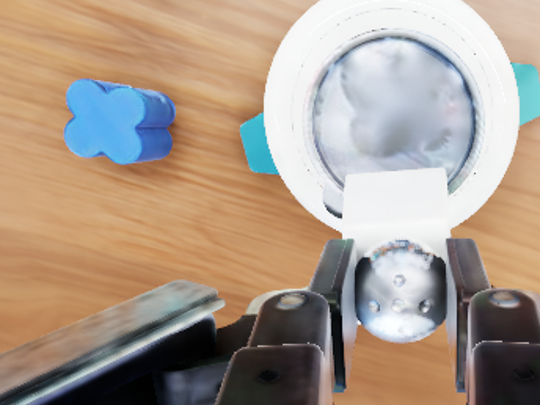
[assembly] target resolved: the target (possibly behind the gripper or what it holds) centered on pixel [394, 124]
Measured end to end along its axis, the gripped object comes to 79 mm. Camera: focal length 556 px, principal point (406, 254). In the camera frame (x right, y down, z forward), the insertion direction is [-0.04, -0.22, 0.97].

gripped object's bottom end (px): (398, 218)
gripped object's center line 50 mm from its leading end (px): (400, 267)
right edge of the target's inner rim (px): (475, 124)

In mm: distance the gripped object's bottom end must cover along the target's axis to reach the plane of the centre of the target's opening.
Unclear from nearly end-on: about 0 to 6 mm. A side view would settle it.
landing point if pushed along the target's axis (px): (398, 216)

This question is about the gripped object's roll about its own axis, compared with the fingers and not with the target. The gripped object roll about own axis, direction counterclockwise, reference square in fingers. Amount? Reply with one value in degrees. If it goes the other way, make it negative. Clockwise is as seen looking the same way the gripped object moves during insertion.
4

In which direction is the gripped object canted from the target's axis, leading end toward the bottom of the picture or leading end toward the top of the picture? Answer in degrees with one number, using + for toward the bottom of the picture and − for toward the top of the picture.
-7

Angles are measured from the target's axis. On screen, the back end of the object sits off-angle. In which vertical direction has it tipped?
Down

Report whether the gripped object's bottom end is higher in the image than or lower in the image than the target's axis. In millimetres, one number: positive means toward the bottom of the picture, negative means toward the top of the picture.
33

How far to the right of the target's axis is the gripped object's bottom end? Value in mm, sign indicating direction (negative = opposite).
1

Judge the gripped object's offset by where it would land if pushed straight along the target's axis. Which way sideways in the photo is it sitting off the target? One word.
right
